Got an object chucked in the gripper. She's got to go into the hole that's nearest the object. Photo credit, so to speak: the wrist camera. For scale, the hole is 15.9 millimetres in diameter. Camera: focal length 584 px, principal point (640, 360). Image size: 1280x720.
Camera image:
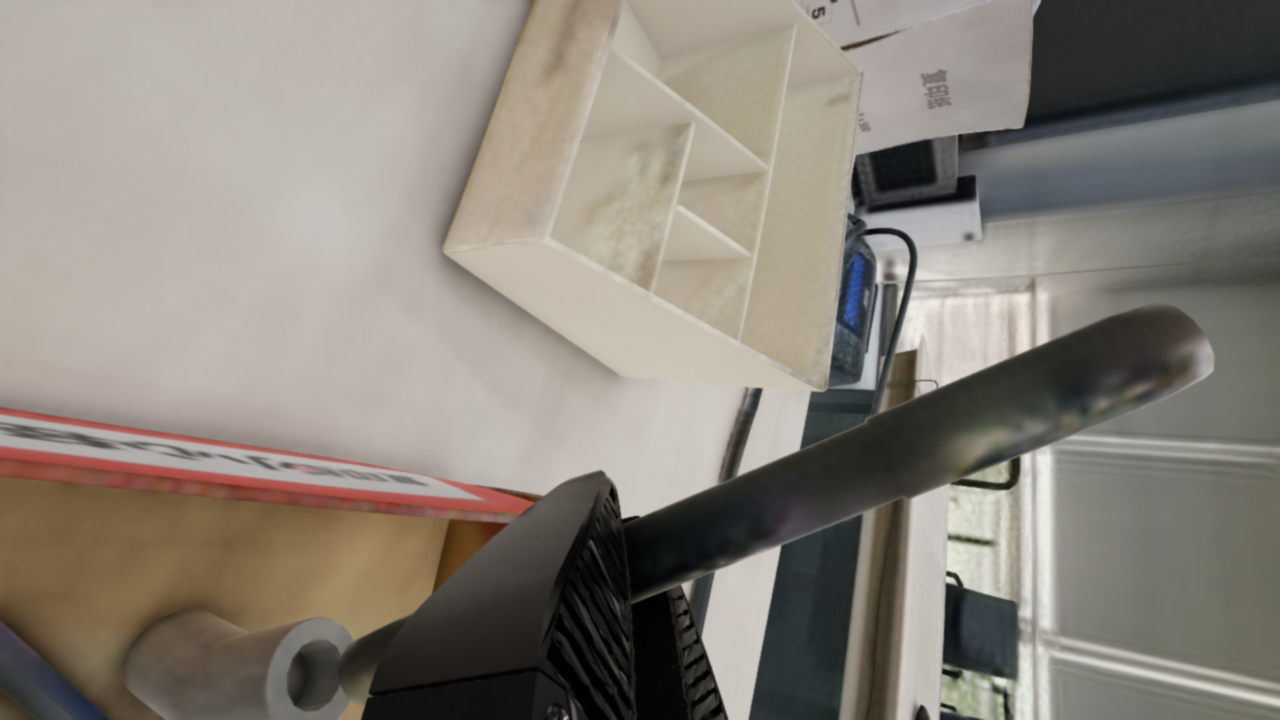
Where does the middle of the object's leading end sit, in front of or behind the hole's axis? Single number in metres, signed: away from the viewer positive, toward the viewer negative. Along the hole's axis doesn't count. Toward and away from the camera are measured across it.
-0.0069
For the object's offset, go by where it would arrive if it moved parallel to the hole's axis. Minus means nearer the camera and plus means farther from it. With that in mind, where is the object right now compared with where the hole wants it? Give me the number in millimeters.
-6.9 mm
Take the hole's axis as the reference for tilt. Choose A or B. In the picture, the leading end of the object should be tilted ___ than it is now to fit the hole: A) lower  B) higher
B
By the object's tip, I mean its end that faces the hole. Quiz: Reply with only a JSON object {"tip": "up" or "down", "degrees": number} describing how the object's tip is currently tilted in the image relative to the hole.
{"tip": "down", "degrees": 9}
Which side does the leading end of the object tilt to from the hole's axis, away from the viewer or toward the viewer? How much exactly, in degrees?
3° toward
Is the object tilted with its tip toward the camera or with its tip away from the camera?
It's tilted 3° with its tip toward the camera.
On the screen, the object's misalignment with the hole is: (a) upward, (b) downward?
(b) downward
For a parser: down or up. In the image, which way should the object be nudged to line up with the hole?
up
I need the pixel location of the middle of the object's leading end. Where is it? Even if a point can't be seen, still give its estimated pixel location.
(357, 673)
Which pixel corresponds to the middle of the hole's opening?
(316, 674)
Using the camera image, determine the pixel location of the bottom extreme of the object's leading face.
(360, 707)
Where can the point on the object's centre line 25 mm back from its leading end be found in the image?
(450, 635)
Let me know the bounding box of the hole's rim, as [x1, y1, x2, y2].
[286, 639, 342, 711]
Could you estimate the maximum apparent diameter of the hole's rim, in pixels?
74
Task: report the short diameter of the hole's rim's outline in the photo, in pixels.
54
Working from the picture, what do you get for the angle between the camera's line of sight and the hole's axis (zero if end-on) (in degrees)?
40
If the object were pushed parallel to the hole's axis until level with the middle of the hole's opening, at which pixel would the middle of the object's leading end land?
(290, 686)
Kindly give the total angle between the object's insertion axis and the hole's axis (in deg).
9
